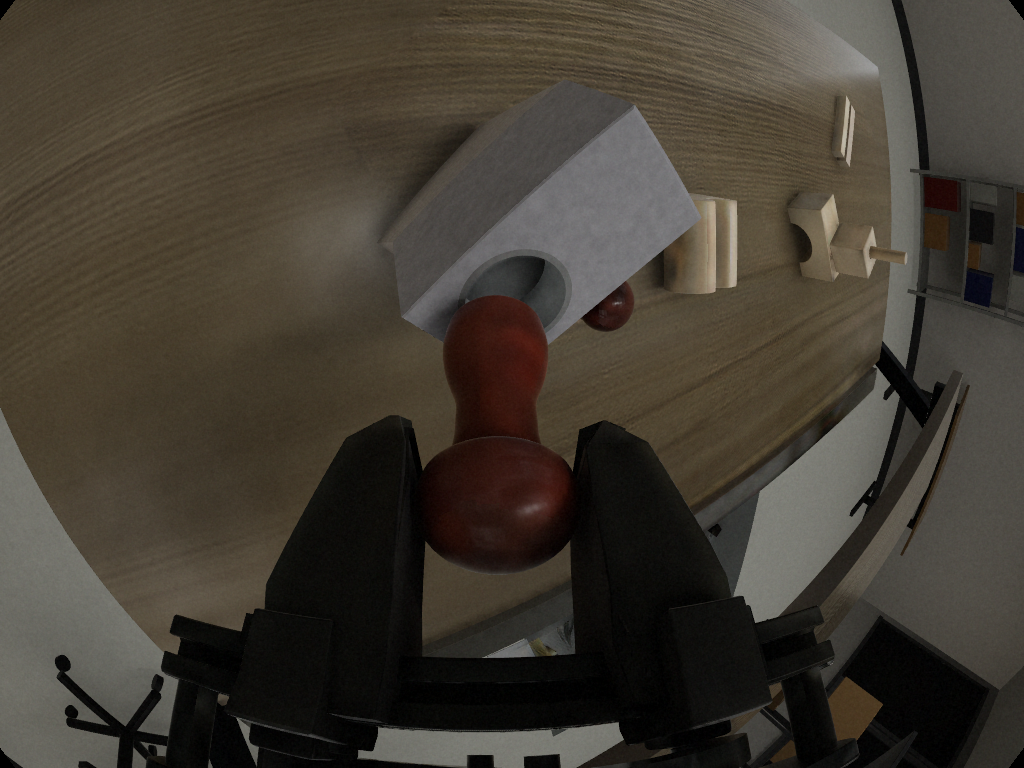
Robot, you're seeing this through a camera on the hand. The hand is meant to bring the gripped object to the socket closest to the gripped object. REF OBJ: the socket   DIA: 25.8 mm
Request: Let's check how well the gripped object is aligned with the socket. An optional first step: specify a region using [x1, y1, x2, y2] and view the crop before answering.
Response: [240, 250, 680, 690]
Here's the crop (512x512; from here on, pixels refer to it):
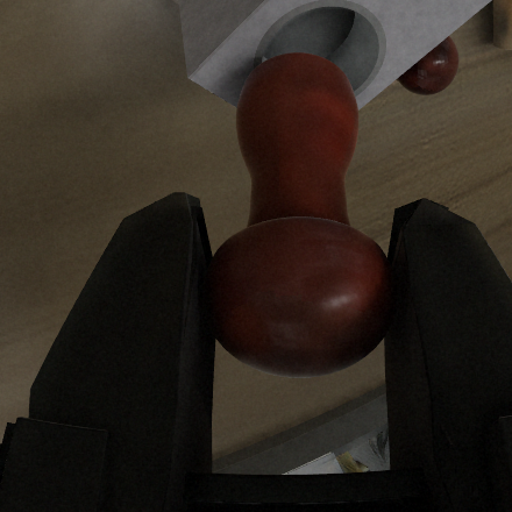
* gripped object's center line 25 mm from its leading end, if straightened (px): [332, 187]
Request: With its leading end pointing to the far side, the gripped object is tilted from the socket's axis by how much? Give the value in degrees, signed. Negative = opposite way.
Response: +7
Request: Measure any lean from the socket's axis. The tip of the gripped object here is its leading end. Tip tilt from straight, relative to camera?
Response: 7° away from the camera.
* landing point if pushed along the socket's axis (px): [292, 84]
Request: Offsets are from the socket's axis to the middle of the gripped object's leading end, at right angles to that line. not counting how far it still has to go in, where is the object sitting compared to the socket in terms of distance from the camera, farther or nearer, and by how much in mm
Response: farther, 2.9 mm
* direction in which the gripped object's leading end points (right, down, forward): [-0.03, -0.69, 0.72]
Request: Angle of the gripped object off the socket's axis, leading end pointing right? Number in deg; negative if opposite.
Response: +12
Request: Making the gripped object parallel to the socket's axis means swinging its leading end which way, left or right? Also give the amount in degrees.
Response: 12 degrees left
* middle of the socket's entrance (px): [321, 59]
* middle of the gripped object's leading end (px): [297, 97]
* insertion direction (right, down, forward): [-0.27, -0.70, 0.66]
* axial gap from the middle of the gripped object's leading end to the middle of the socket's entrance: 4.7 mm
